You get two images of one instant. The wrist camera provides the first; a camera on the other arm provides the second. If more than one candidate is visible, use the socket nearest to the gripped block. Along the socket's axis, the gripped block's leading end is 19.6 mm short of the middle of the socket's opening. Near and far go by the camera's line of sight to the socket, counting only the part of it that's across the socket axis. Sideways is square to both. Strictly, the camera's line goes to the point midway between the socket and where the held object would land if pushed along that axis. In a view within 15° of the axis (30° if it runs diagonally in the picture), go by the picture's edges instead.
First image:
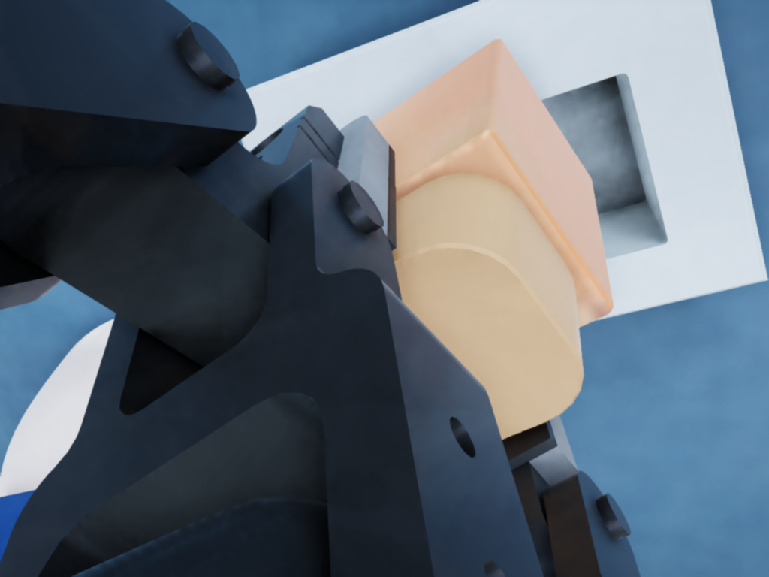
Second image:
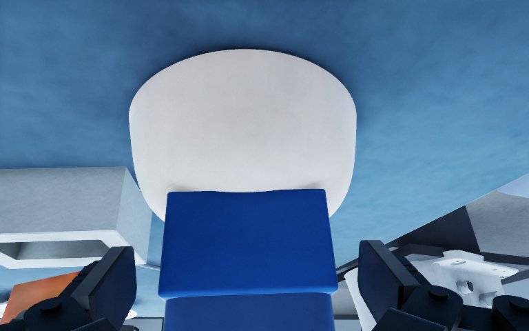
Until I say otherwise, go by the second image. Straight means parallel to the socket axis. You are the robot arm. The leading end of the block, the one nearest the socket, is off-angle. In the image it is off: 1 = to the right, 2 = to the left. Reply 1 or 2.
1

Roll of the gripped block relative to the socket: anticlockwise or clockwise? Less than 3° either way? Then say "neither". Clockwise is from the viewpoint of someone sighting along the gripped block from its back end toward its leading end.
Anticlockwise

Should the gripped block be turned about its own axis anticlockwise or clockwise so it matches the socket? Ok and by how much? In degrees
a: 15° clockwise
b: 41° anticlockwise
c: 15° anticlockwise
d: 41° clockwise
a

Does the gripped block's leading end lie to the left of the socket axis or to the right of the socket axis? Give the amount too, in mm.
Right, 14.9 mm

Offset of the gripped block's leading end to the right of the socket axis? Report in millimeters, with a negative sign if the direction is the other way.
+14.9

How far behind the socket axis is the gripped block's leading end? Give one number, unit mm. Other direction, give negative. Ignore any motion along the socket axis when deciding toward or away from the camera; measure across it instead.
+4.4

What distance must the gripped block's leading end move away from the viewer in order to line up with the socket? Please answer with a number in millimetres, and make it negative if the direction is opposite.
-4.4

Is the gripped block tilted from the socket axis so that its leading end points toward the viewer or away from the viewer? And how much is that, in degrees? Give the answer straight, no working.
Away, 12°

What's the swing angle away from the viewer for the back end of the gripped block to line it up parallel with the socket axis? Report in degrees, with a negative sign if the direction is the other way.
+12
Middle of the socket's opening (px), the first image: [485, 208]
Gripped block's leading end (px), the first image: [402, 201]
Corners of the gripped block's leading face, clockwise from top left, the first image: [231, 218], [499, 35], [593, 181], [328, 325]
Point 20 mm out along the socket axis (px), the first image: [477, 236]
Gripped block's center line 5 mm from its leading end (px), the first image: [398, 214]
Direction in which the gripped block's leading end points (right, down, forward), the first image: [0.15, -0.56, 0.82]
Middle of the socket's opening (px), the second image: [55, 250]
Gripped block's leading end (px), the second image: [75, 285]
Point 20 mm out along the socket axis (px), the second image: [48, 283]
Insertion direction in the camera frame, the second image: [-0.04, -0.87, 0.49]
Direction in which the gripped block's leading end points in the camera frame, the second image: [-0.09, -0.74, 0.66]
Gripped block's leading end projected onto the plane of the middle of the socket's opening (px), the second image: [81, 254]
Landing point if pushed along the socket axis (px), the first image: [418, 177]

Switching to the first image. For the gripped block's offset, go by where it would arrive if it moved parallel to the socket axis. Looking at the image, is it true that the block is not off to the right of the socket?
Yes

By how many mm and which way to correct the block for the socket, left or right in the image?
15.6 mm right
